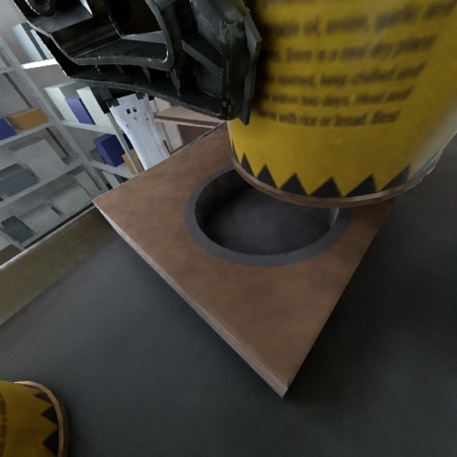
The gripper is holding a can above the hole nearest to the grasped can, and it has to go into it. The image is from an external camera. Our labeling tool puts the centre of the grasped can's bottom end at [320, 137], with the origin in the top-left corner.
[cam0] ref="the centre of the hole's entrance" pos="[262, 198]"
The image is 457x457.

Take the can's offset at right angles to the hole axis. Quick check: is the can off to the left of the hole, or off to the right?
It's off to the right.
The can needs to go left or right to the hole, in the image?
Left
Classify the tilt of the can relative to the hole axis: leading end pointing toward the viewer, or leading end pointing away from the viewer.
Away
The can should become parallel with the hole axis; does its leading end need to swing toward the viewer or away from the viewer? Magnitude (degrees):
Toward, 10°
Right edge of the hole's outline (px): [338, 200]
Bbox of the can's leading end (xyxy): [230, 92, 435, 209]
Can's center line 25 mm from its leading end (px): [346, 17]
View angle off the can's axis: 57°
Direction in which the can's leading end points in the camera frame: [0.17, 0.54, 0.82]
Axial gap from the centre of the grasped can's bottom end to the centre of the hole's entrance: 23 mm
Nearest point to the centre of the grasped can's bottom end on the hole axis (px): [260, 140]
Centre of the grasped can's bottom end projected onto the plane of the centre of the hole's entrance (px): [308, 199]
